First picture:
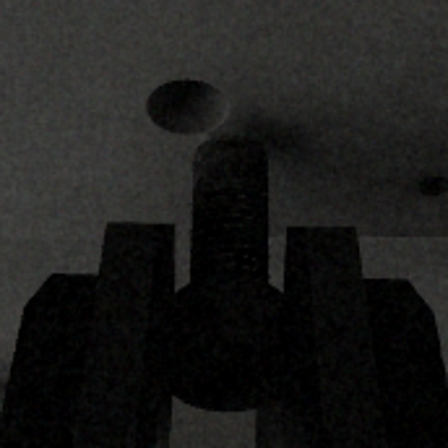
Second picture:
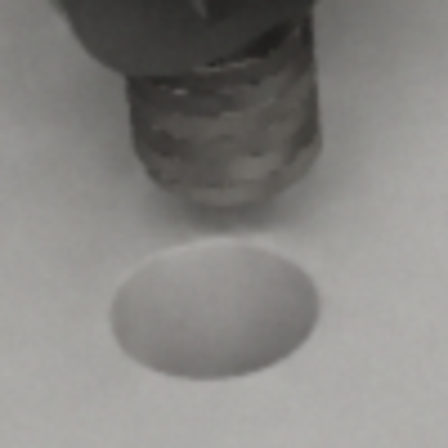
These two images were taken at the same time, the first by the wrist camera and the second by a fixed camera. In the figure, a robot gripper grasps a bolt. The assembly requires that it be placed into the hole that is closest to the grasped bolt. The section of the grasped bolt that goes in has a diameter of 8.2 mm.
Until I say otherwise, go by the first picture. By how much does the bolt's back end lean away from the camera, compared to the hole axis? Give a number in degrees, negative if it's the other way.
0
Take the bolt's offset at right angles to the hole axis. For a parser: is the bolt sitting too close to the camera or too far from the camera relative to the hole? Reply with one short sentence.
It is too far from the camera.
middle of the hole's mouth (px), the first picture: (188, 108)
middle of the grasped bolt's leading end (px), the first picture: (230, 158)
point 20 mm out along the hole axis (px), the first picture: (183, 253)
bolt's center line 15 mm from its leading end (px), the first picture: (229, 268)
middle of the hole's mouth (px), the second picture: (213, 307)
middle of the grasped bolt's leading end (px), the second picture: (227, 144)
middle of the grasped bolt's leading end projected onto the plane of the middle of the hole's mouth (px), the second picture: (234, 220)
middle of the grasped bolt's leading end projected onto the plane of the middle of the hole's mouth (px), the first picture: (231, 128)
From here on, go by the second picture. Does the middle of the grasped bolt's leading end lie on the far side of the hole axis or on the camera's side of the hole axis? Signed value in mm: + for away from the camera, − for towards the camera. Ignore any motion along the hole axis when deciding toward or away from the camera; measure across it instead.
5.7
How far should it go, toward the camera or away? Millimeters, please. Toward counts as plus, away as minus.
+5.7 mm
